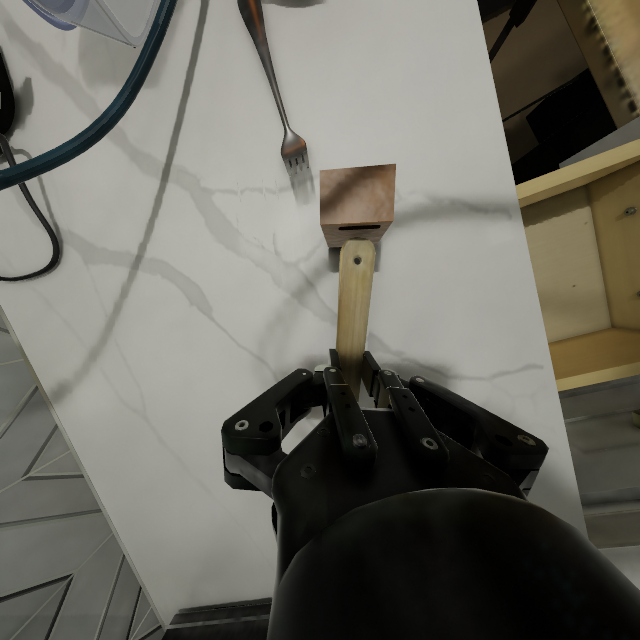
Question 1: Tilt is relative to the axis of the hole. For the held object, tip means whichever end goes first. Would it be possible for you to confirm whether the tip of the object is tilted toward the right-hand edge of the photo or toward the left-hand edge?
It is tilted toward the right-hand edge.
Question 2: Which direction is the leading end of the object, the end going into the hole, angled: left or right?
right
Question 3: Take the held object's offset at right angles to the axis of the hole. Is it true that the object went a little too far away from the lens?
Yes
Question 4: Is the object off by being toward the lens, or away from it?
Away from the lens, 12.0 mm.
